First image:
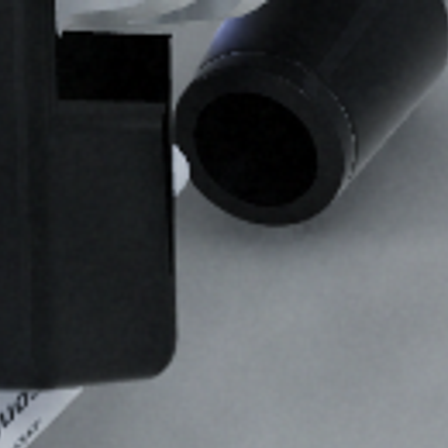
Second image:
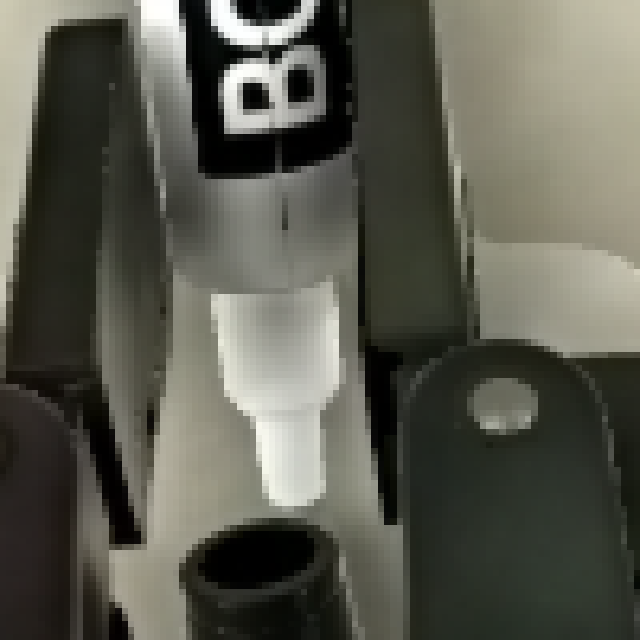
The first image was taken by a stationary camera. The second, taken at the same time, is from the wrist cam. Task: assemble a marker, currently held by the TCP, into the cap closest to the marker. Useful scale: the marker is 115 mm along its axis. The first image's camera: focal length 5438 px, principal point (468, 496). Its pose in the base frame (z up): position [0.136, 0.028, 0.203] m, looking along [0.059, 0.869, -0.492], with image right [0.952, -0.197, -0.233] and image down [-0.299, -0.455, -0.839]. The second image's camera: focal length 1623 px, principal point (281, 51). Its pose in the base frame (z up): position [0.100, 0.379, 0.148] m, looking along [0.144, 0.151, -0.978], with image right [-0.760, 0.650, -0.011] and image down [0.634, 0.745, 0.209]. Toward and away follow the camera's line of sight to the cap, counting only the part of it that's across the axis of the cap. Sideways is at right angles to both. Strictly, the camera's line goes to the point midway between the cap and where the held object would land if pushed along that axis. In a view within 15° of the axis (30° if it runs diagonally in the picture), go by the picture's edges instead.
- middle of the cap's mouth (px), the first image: (255, 149)
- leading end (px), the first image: (165, 160)
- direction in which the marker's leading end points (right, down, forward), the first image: [0.40, -0.48, 0.78]
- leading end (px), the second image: (296, 500)
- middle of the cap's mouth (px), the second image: (258, 557)
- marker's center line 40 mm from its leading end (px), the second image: (250, 82)
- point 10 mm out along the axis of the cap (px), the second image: (241, 459)
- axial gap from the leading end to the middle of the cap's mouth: 6.8 mm
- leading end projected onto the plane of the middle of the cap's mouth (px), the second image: (307, 568)
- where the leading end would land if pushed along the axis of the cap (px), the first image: (196, 119)
